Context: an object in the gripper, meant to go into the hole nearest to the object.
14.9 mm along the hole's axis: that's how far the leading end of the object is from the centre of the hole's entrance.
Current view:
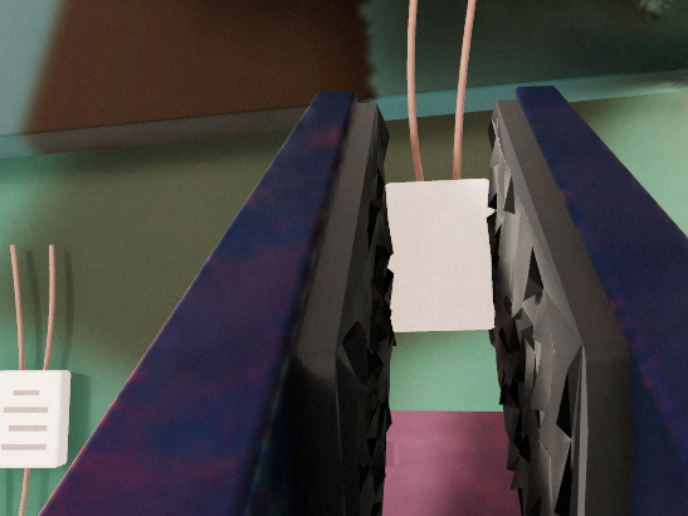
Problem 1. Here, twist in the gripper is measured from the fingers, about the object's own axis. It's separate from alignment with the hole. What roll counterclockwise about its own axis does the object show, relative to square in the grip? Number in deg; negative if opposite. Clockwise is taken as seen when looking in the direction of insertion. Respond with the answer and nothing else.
-8

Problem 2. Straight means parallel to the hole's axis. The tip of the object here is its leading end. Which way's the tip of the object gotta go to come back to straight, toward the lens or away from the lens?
Away

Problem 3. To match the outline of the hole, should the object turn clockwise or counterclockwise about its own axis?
counterclockwise

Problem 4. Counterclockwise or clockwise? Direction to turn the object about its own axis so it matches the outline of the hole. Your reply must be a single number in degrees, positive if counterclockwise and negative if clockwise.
10

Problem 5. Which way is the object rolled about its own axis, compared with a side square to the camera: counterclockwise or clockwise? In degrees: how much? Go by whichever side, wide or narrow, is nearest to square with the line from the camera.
7° clockwise

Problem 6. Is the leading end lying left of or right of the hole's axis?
right

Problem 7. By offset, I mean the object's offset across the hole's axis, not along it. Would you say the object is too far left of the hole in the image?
No

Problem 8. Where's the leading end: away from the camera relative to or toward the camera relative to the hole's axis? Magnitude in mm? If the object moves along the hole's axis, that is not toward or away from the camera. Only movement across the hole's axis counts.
2.9 mm toward

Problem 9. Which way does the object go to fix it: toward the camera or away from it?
Away from the camera, 2.9 mm.

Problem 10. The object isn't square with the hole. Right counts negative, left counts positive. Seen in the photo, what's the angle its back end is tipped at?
3°

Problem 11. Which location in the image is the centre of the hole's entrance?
(344, 452)

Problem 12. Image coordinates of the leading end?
(443, 330)

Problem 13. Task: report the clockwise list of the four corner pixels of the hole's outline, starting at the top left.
(292, 439), (399, 441), (399, 466), (287, 465)

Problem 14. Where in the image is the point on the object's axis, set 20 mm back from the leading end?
(436, 128)

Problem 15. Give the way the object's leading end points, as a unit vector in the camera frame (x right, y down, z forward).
[0.03, 1.00, -0.08]

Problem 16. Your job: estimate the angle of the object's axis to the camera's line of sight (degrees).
88

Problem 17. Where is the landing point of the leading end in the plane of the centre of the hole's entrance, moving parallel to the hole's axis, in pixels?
(439, 467)
